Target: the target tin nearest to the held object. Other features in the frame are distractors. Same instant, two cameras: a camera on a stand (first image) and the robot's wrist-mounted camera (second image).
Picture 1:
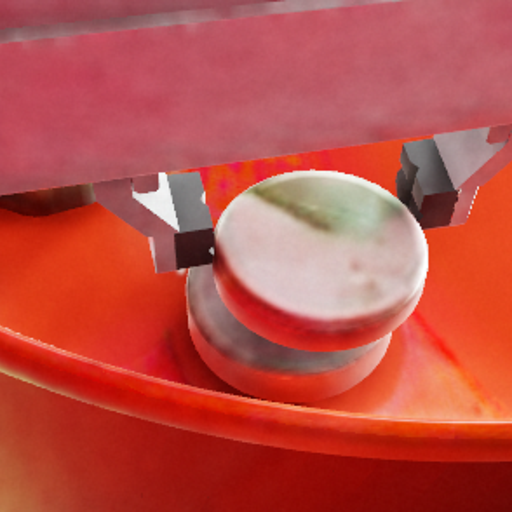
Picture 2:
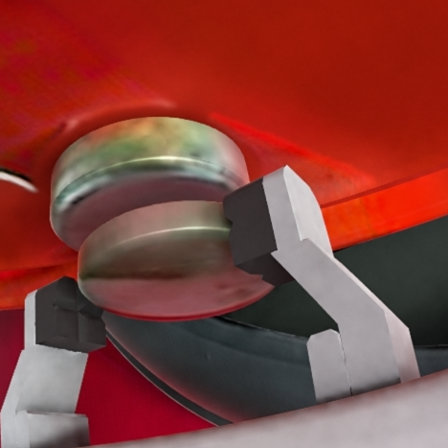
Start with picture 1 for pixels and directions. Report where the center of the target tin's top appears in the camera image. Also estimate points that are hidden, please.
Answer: [293, 285]

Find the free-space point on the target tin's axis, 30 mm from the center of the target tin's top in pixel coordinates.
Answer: [298, 212]

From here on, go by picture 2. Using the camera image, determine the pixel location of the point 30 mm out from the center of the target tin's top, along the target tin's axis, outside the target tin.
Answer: [163, 327]

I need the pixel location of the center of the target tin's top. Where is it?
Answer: [153, 222]

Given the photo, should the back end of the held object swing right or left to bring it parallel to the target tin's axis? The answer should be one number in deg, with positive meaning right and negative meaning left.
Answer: +1

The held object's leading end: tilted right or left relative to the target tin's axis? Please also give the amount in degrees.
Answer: 1° right

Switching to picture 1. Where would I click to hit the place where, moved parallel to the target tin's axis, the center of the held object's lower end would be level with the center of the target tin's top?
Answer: [316, 292]

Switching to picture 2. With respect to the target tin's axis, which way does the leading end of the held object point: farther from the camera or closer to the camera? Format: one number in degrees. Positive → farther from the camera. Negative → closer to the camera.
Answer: +2

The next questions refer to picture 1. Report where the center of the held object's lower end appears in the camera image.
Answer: [319, 266]

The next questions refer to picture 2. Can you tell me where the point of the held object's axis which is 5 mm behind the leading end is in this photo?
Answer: [182, 274]

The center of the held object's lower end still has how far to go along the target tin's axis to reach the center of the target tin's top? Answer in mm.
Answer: 11.5 mm

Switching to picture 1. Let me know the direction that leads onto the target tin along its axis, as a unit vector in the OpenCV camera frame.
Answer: [-0.09, 0.53, 0.85]

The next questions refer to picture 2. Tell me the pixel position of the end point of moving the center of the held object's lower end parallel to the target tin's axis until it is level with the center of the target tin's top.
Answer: [176, 219]

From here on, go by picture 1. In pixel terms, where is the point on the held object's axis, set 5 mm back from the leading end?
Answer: [320, 253]

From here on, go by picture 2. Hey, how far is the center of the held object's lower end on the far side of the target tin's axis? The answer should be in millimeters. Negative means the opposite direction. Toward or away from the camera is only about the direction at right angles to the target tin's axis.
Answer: -0.4

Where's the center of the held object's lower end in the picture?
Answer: [180, 256]
